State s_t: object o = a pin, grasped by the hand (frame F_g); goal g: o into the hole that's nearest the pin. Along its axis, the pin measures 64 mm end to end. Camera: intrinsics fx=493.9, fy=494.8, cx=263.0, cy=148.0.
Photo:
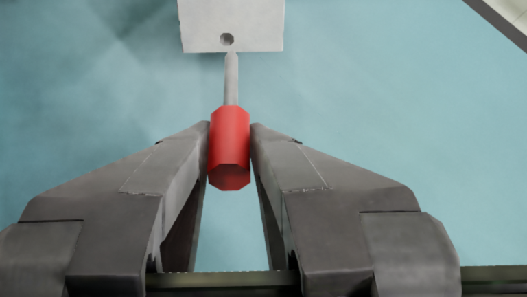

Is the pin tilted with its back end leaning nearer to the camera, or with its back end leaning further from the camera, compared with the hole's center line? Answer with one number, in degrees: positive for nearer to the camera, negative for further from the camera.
-3
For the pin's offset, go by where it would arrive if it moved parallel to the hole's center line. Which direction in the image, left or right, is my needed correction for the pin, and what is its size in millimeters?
Left, 2 mm
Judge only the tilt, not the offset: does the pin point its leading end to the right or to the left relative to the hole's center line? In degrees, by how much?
right, 1°
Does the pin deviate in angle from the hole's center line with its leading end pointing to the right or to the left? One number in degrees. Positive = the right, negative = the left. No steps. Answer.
1
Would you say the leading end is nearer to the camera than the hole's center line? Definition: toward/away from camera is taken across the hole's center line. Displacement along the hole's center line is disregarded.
yes
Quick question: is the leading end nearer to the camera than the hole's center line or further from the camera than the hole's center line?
nearer
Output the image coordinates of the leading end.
[231, 52]
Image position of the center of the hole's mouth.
[226, 39]
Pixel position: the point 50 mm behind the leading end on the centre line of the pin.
[229, 144]
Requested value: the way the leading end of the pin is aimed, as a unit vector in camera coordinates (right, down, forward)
[-0.03, -0.73, 0.68]
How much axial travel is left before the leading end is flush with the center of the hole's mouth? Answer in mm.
22 mm
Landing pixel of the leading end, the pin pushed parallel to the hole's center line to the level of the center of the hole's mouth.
[231, 23]
